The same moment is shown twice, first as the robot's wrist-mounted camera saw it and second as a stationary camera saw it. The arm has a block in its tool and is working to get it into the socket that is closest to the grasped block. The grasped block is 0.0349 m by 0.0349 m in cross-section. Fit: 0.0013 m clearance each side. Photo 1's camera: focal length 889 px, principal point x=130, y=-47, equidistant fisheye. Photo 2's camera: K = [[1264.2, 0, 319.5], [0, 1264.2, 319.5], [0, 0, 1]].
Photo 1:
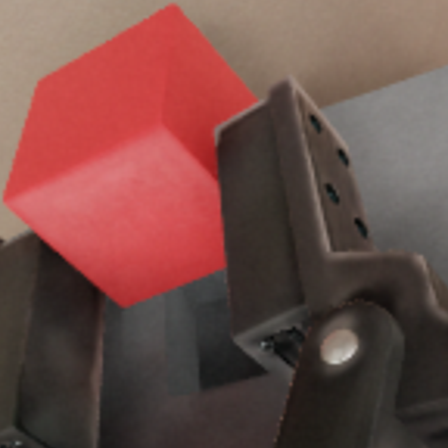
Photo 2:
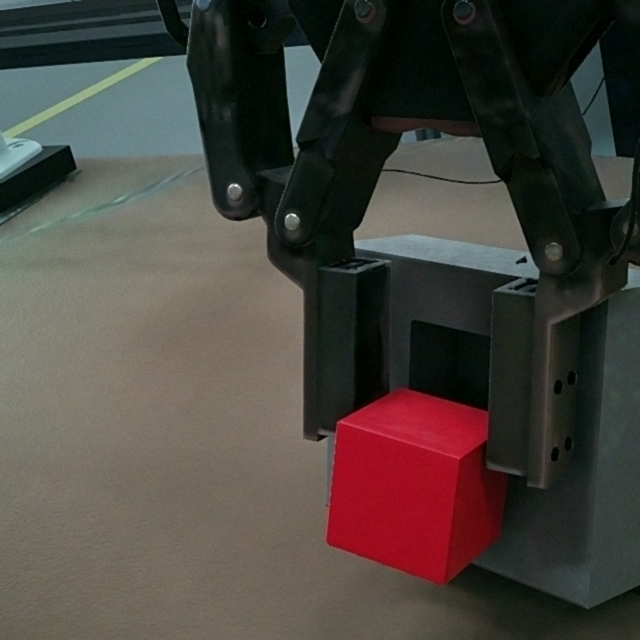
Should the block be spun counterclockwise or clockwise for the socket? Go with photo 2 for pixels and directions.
Counterclockwise

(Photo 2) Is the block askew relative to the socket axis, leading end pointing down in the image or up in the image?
up

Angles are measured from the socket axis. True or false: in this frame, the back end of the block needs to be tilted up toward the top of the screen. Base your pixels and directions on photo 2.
True

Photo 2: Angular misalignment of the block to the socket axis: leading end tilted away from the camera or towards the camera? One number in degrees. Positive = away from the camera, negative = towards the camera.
14

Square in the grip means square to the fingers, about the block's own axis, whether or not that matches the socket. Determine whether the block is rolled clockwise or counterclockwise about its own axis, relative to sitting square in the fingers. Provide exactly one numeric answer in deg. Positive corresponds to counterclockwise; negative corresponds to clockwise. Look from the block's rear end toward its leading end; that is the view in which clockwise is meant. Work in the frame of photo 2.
-6
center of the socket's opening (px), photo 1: x=258, y=293
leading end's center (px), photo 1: x=202, y=213
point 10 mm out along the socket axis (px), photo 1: x=243, y=261
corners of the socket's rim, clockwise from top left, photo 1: x=161, y=247, x=336, y=196, x=375, y=343, x=168, y=398
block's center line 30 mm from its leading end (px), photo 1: x=106, y=115
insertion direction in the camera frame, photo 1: [0.36, 0.82, 0.44]
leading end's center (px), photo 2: x=450, y=461
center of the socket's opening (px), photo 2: x=457, y=395
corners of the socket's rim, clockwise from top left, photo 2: x=410, y=318, x=514, y=341, x=507, y=477, x=406, y=444
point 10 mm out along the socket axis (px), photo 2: x=433, y=401
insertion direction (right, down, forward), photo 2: [0.74, -0.12, 0.67]
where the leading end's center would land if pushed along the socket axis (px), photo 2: x=474, y=454
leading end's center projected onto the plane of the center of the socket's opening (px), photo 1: x=217, y=244
